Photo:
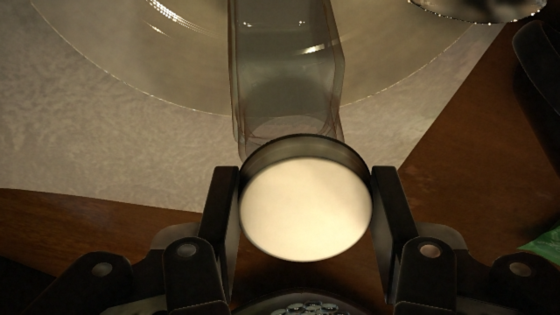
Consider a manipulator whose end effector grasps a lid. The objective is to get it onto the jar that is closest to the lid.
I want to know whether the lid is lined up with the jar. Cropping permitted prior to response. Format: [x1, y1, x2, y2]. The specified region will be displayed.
[180, 40, 400, 260]
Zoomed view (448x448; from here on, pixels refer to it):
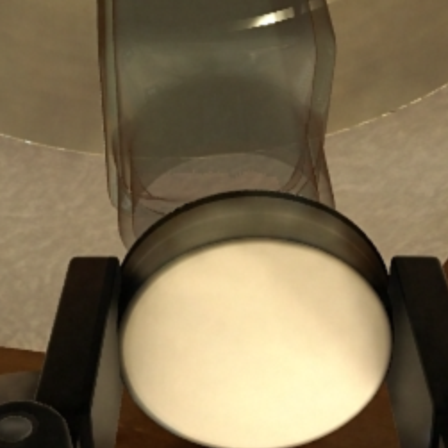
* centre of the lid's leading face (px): (251, 307)
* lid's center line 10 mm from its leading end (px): (253, 347)
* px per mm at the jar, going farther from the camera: 3.9
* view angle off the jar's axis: 47.6°
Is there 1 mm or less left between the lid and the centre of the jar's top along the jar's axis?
no
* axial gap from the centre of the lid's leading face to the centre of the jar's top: 21 mm
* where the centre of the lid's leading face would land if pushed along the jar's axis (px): (239, 211)
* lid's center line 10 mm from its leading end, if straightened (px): (257, 359)
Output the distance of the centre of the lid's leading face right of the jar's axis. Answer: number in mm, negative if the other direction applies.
2
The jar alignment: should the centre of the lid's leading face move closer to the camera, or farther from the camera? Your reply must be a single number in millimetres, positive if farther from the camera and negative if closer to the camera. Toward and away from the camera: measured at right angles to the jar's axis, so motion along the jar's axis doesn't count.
2
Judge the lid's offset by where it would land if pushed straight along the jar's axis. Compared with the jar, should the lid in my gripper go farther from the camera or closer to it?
It should go farther from the camera.
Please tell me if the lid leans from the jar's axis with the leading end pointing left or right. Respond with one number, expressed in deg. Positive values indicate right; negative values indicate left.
2.4
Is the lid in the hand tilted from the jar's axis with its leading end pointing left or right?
right
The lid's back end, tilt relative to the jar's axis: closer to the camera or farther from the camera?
closer
